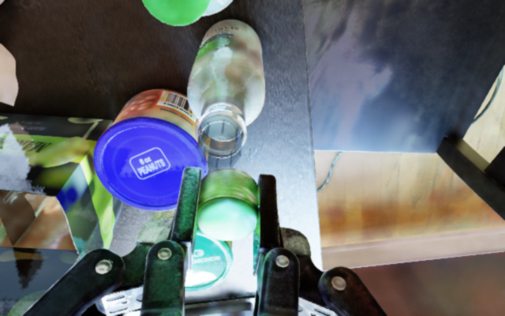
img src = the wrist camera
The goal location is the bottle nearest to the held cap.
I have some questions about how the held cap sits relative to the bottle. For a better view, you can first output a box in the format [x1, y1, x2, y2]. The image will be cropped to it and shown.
[110, 60, 270, 220]
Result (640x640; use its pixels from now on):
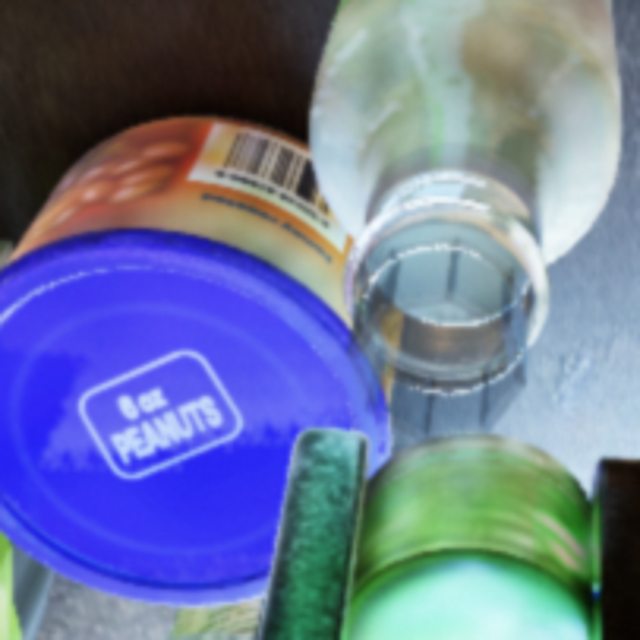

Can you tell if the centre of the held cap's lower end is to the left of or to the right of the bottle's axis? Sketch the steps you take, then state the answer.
Leading end at (475, 523), bottle at (436, 370)
Gap along the axis ≈ 15.8 mm
Pushed straight on, it lands at (481, 439)
Its miss has a component of 50.9 px right
Scale that way ≈ 8.66 px/mm
Offset = 50.9 / 8.66 = 5.9 mm
=> right

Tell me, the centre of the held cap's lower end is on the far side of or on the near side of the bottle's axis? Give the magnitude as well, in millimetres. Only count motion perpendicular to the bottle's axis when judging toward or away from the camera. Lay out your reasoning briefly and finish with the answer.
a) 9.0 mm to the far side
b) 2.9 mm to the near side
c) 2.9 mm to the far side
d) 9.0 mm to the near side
Leading end at (475, 523), bottle at (436, 370)
Gap along the axis ≈ 15.8 mm
Pushed straight on, it lands at (481, 439)
Its miss has a component of 65.0 px to the far side
Scale that way ≈ 7.23 px/mm
Offset = 65.0 / 7.23 = 9.0 mm
=> a

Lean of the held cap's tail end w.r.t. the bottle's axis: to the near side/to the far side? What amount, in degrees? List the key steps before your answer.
Leading end at (475, 523)
10 mm back along its center line: (471, 588)
If it were straight, that would be at (471, 583)
The difference has a component of 5.3 px to the far side
At about 7.49 px/mm, that's 5.3 / 7.49 = 0.7 mm
Its tail end leans asin(0.7 / 10) = 4° that way, so its leading end points to the near side
=> 4 degrees to the far side

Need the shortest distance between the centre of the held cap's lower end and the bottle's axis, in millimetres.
10.7
